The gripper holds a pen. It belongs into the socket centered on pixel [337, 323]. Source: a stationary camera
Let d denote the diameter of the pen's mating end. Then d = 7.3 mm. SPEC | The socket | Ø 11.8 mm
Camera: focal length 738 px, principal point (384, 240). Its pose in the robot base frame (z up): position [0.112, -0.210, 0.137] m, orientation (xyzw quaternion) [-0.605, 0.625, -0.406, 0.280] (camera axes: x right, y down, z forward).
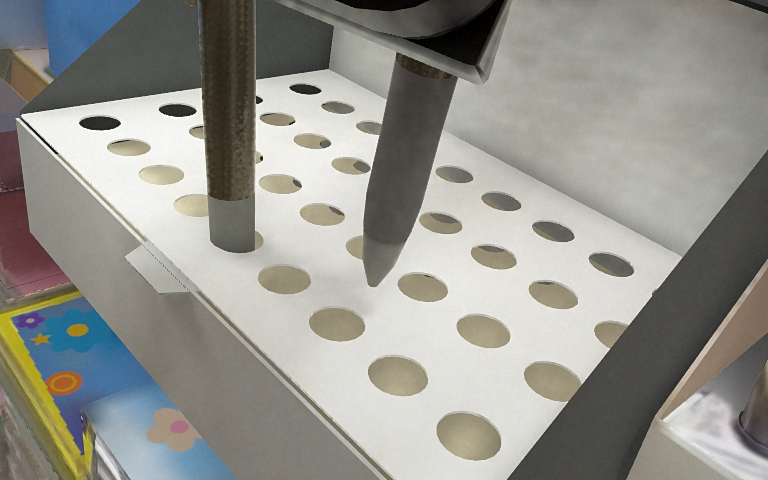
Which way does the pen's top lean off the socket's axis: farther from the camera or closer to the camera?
closer
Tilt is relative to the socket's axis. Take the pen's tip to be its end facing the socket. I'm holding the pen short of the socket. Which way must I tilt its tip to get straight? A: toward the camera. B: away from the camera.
A
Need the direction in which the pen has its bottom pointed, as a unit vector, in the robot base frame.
[0.13, 0.04, -0.99]
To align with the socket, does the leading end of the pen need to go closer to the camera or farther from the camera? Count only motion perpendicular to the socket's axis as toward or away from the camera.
closer
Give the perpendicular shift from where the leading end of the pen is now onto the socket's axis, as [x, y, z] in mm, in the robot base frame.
[-2.6, 6.6, 0.0]
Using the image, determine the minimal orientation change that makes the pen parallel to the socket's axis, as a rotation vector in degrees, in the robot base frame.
[-2, 8, 0]
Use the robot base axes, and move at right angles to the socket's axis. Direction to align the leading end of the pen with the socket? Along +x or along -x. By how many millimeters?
2.6 mm -x
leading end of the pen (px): (372, 283)
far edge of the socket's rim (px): (340, 306)
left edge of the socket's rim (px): (308, 319)
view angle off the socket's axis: 52°
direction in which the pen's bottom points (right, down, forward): [-0.19, 0.77, 0.61]
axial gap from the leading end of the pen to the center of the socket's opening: 8.8 mm
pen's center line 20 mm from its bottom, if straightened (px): (386, 198)
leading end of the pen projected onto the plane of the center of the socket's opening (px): (367, 317)
